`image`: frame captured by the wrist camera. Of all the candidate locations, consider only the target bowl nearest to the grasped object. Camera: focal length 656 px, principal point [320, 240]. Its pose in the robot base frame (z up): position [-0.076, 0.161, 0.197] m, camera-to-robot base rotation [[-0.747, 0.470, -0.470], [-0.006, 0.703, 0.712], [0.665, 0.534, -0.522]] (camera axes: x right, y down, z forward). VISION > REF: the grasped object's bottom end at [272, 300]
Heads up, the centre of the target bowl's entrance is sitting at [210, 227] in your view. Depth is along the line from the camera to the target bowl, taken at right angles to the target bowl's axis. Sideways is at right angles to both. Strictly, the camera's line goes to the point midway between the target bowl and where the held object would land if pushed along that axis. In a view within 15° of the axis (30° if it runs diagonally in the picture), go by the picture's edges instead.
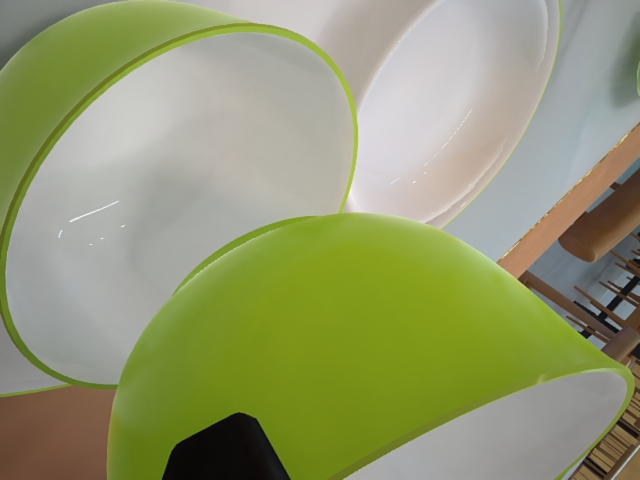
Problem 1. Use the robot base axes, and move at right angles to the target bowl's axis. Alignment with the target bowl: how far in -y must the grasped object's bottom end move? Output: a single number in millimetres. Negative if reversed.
6.9
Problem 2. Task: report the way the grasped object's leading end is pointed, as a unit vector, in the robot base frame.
[-0.26, -0.08, -0.96]
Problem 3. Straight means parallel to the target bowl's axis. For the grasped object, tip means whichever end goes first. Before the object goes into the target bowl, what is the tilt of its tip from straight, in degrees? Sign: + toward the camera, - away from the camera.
-2.9°
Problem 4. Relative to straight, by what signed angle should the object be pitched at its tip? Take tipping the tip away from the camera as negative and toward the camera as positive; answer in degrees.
+2.9°
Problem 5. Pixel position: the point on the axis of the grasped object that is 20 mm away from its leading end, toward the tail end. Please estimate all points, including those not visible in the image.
[304, 361]
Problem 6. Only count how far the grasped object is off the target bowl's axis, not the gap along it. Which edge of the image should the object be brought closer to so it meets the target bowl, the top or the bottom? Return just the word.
top
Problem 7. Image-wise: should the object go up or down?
Up
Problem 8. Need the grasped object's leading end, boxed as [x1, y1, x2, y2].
[159, 215, 373, 372]
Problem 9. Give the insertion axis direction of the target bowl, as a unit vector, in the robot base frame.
[0.00, 0.00, -1.00]
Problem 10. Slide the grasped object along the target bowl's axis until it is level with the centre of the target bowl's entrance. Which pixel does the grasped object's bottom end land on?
[212, 245]
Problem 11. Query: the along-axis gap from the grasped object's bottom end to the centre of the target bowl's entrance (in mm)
27.0
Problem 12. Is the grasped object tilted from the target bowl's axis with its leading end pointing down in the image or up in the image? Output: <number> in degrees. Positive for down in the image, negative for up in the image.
-15.7
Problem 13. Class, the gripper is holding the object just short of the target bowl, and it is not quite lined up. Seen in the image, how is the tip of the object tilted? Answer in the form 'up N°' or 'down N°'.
up 15.7°
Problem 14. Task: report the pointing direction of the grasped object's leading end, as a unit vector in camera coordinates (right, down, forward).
[-0.44, -0.69, 0.57]
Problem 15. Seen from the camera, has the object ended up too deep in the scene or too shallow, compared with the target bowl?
Too deep
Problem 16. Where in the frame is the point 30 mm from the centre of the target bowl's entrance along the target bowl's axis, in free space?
[278, 289]
